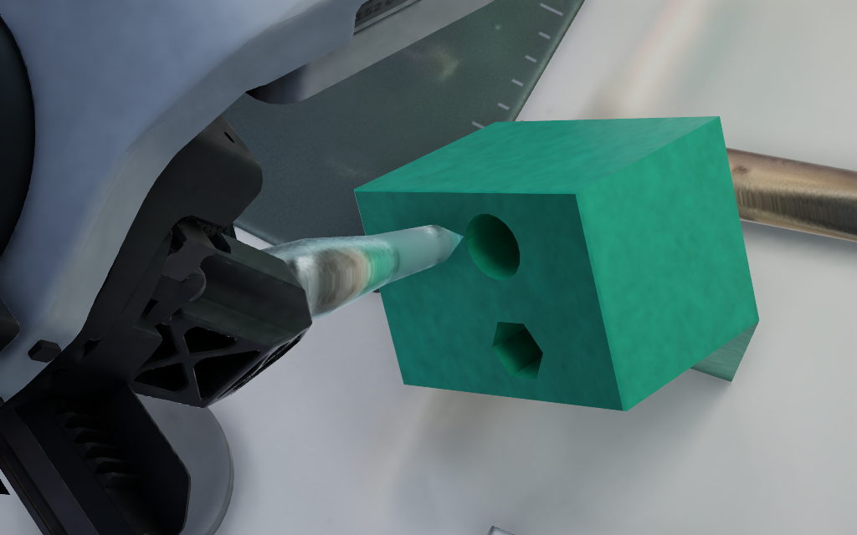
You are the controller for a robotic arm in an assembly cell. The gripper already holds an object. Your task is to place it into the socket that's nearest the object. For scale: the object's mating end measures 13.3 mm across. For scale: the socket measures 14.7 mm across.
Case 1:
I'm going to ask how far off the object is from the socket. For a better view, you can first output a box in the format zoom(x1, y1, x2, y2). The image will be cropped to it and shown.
zoom(300, 150, 550, 400)
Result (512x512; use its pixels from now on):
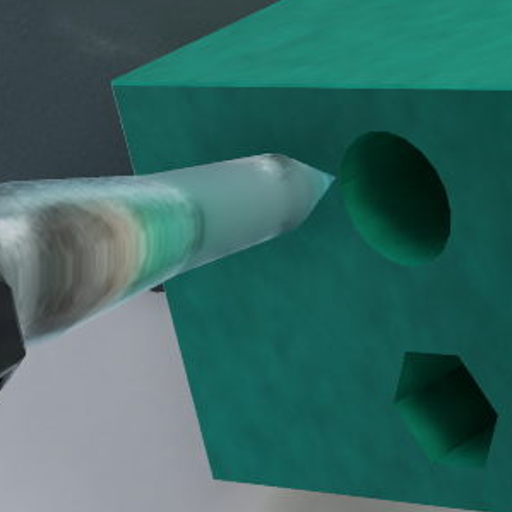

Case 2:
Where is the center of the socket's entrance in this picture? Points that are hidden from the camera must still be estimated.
x=395, y=199

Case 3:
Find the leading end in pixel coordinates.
x=335, y=177

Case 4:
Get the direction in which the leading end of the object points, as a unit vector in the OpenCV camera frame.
[0.64, -0.19, 0.74]

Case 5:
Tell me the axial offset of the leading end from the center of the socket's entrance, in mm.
8 mm

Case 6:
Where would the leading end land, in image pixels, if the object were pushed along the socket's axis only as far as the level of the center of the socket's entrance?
x=387, y=150

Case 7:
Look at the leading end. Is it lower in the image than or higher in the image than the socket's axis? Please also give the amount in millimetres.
Higher, 5 mm

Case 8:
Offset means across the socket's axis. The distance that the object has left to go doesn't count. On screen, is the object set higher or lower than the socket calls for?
higher

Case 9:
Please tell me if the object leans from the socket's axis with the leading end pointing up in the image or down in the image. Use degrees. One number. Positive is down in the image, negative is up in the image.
8

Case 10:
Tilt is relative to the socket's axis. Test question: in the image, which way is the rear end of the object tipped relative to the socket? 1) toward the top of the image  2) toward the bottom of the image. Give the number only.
1

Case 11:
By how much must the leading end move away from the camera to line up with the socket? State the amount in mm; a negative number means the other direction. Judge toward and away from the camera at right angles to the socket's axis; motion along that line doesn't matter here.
2

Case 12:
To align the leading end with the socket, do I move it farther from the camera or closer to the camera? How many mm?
Farther, 2 mm

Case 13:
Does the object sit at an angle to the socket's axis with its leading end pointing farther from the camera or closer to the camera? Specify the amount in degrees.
Farther, 8°

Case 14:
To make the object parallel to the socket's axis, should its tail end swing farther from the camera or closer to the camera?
Farther
